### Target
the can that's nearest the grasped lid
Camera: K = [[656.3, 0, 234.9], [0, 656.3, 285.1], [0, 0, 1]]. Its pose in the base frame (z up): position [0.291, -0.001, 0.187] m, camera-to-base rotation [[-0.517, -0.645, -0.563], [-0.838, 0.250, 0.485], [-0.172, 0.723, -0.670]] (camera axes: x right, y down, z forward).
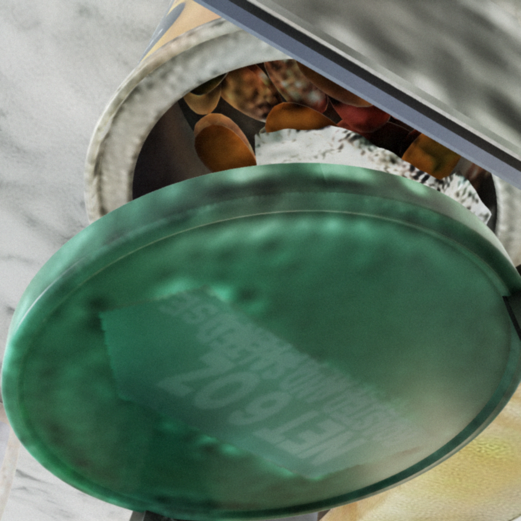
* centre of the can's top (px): [303, 239]
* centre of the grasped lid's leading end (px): [267, 371]
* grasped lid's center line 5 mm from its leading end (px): [271, 394]
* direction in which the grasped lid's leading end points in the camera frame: [-0.10, -0.71, 0.70]
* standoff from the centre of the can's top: 0.0231 m
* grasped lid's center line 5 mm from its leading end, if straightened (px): [263, 394]
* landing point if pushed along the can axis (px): [283, 277]
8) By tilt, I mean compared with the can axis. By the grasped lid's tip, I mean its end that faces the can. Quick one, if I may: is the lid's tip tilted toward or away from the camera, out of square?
Away
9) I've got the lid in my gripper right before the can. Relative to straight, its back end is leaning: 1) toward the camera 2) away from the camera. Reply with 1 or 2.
1
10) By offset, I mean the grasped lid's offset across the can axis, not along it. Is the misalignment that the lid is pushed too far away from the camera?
Yes
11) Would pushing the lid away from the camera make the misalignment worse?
Yes
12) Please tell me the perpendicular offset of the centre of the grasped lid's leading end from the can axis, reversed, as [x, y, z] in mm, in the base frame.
[7.8, -8.3, 0.0]
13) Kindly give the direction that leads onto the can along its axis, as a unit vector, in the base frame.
[0.00, 0.00, -1.00]
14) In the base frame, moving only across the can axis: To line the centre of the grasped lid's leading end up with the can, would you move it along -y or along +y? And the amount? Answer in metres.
-y, 0.0083 m
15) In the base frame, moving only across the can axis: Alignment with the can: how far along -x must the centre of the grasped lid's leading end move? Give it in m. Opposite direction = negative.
-0.0078
